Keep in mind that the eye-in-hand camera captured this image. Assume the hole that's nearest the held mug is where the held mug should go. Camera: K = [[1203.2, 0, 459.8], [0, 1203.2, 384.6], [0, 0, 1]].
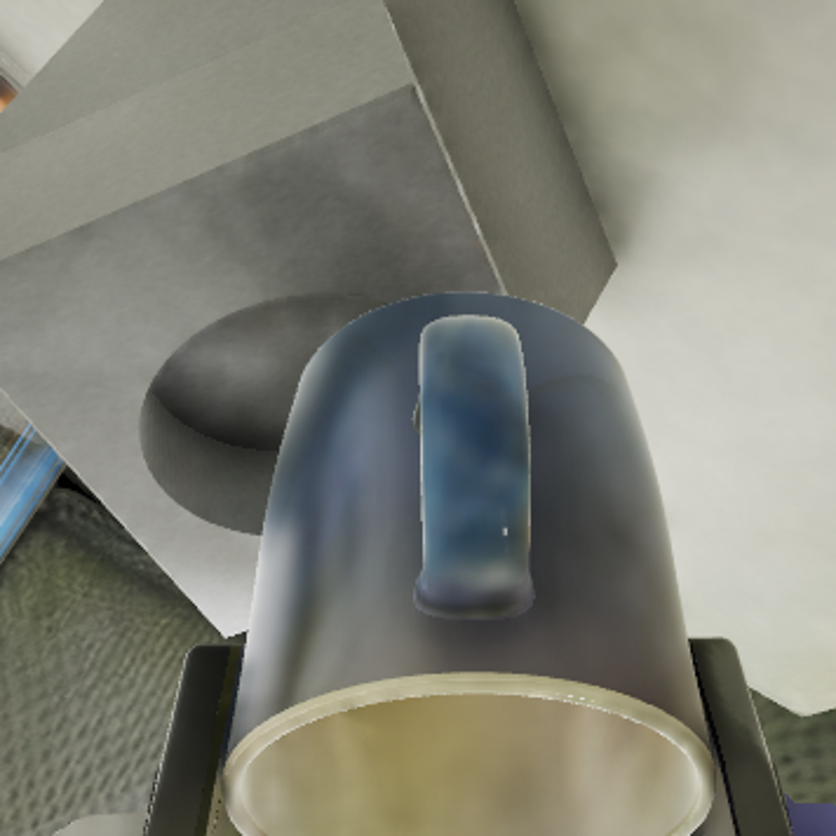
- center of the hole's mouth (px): [310, 426]
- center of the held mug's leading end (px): [463, 409]
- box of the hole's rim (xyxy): [139, 293, 472, 537]
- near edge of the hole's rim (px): [273, 299]
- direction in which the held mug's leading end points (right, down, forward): [-0.01, -0.73, 0.68]
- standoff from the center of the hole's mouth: 19.3 mm
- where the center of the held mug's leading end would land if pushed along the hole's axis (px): [440, 333]
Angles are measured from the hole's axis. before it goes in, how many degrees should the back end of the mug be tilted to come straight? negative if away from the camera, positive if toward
+3°
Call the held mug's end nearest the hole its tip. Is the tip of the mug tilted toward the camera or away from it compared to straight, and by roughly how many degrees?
Toward the camera, 3°
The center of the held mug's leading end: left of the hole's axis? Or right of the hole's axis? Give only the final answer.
right
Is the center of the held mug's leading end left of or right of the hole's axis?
right
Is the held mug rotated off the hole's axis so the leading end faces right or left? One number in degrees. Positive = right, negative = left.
+12
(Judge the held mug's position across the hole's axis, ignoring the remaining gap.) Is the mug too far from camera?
No
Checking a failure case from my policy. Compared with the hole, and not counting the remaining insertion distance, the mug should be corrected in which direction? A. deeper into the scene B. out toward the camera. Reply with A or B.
A
